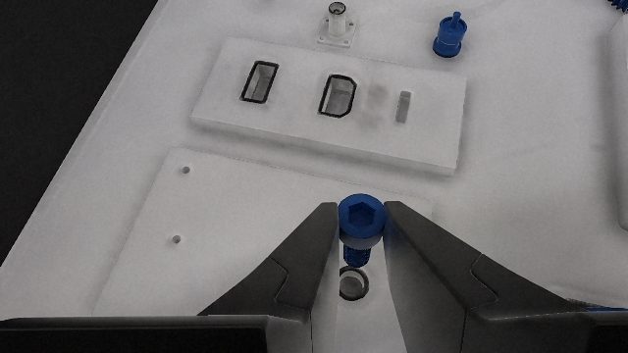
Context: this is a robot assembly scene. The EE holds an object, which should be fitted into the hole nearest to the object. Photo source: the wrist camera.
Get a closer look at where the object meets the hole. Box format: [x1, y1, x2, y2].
[270, 200, 400, 330]
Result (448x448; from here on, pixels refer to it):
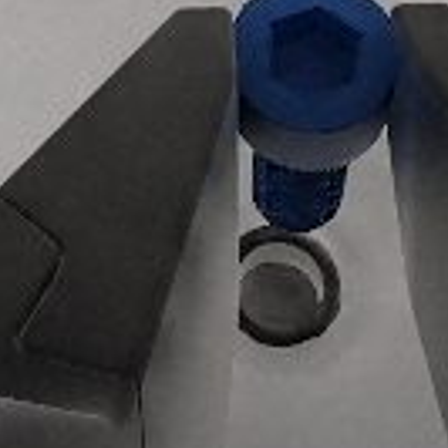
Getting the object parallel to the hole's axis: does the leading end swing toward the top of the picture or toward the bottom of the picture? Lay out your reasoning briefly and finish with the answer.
Leading end at (297, 190)
20 mm back along its center line: (308, 95)
If it were straight, that would be at (311, 112)
The difference has a component of 16.8 px toward the top of the picture
At about 12.54 px/mm, that's 16.8 / 12.54 = 1.3 mm
Its upper end leans asin(1.3 / 20) = 4° that way, so its leading end points toward the bottom of the picture
So: up
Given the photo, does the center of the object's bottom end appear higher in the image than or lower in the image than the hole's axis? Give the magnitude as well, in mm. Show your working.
Leading end at (297, 190), hole at (279, 285)
Gap along the axis ≈ 28.1 mm
Pushed straight in, it lands at (283, 269)
Its miss has a component of 15.4 px toward the top of the picture
Scale that way ≈ 9.62 px/mm
Offset = 15.4 / 9.62 = 1.6 mm
So: higher, 1.6 mm
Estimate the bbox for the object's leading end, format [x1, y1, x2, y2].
[252, 148, 342, 234]
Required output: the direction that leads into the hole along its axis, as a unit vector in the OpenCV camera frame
[0.04, 0.46, 0.89]
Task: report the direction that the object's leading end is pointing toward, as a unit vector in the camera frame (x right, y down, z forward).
[0.04, 0.52, 0.86]
